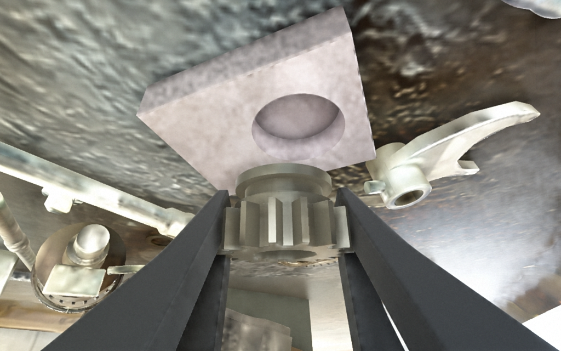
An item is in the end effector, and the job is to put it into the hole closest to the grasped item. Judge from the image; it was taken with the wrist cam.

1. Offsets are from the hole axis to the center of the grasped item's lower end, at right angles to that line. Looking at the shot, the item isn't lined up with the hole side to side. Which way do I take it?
Right
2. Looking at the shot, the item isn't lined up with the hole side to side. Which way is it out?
Left
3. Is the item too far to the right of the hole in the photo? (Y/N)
N
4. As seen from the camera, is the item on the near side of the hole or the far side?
far
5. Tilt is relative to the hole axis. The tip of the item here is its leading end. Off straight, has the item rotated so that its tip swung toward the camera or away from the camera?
Toward the camera
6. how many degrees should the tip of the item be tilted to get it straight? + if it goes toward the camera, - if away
-11.8°
